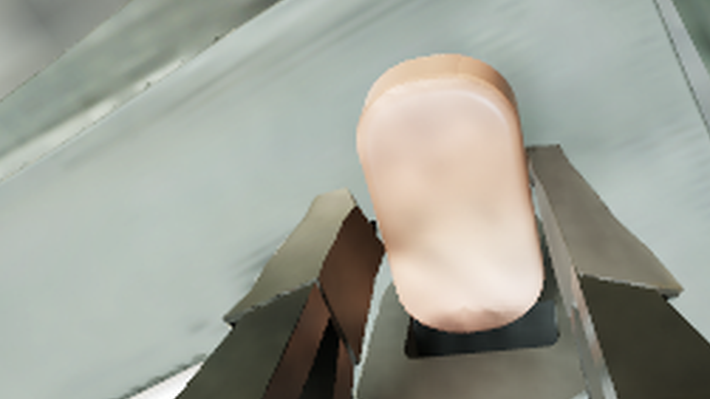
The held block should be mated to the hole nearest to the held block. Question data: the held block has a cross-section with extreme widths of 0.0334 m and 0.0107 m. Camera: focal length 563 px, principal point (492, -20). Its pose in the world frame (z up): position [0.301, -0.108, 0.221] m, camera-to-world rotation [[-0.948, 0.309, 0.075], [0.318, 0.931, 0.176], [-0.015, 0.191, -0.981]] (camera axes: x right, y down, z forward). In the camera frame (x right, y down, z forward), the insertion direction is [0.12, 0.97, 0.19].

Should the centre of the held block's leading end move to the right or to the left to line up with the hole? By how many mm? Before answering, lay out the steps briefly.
Leading end at (480, 314), hole at (481, 328)
Gap along the axis ≈ 3.5 mm
Pushed straight in, it lands at (482, 327)
Its miss has a component of 0.6 px to the right
Scale that way ≈ 4.21 px/mm
Offset = 0.6 / 4.21 = 0.1 mm
So: Left, 0.1 mm
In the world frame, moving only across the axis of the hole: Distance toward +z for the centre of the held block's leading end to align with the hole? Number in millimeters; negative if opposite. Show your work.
Move to the right ≈ -0.1 mm, along [-0.97, 0.20, -0.14]
Move further from the camera ≈ -0.4 mm, along [0.14, -0.03, -0.99]
z: -0.1 × -0.14 + -0.4 × -0.99 = 0.4 mm
So: +0.4
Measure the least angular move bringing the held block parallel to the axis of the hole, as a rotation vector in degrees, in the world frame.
[9, -2, -2]
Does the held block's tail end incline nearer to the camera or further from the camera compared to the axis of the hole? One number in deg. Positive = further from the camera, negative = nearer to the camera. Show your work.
Leading end at (480, 314)
50 mm back along its center line: (442, 139)
If it were straight, that would be at (452, 119)
The difference has a component of 14.7 px nearer to the camera
At about 2.02 px/mm, that's 14.7 / 2.02 = 7.3 mm
Its tail end leans asin(7.3 / 50) = 8° that way, so its leading end points further from the camera
So: -8
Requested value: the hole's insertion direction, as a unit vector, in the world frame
[0.20, 0.98, 0.00]
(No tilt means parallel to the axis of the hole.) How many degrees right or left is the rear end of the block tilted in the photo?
3° left.
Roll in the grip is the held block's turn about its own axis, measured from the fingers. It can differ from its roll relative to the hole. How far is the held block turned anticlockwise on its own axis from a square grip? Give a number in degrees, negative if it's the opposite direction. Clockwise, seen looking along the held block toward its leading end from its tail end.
0
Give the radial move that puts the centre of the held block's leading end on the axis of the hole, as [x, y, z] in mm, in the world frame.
[0.1, 0.0, 0.4]
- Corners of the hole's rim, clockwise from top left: (410, 313), (554, 300), (560, 345), (401, 360)
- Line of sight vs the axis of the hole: 48 degrees
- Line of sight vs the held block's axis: 41 degrees
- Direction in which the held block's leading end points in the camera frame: [0.15, 0.93, 0.33]
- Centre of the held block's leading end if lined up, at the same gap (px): (479, 316)
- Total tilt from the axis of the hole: 9 degrees
